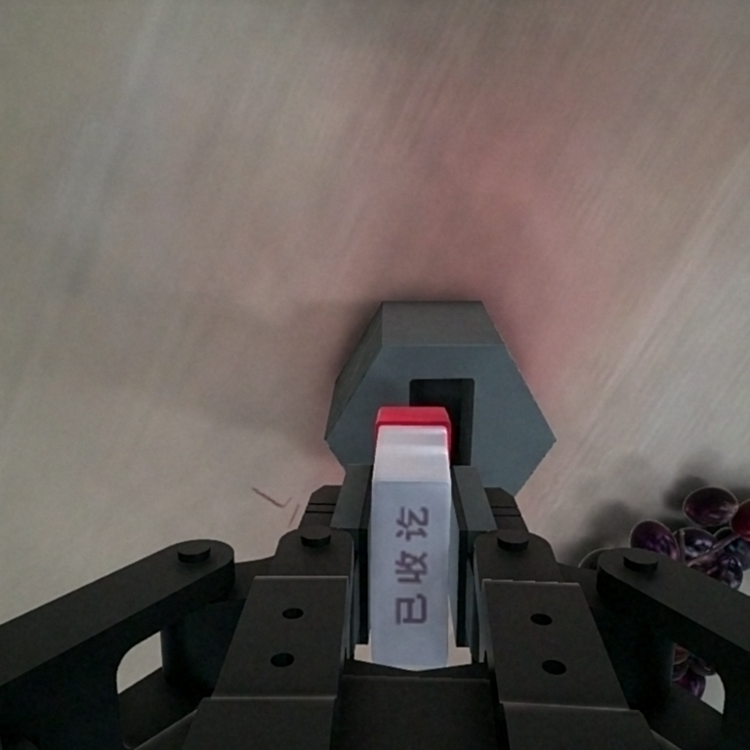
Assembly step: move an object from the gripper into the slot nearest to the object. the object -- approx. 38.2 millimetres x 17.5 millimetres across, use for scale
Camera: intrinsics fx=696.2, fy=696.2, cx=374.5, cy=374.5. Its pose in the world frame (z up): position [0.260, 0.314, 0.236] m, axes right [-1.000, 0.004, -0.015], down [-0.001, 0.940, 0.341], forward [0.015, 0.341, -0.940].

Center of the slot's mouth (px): (440, 440)
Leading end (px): (411, 477)
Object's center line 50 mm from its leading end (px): (411, 546)
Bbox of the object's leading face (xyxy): [376, 405, 446, 548]
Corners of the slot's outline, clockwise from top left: (409, 378), (474, 378), (469, 499), (407, 499)
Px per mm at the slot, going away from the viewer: 3.1
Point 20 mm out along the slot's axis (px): (445, 473)
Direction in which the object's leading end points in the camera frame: [0.05, -0.12, 0.99]

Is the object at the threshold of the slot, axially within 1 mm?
No
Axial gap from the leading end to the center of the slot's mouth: 22.9 mm
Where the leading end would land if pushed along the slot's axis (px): (408, 440)

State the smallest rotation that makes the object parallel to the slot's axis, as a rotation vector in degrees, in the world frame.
[-13, -2, 0]

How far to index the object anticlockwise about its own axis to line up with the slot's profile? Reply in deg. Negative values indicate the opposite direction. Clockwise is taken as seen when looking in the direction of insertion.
0.7

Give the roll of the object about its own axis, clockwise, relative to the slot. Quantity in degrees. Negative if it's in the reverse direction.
0.7

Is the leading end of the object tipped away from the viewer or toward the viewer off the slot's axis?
Away

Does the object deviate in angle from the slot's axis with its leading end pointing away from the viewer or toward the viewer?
Away

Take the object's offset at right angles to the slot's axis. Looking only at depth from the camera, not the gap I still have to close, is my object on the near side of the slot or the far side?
It's on the near side.
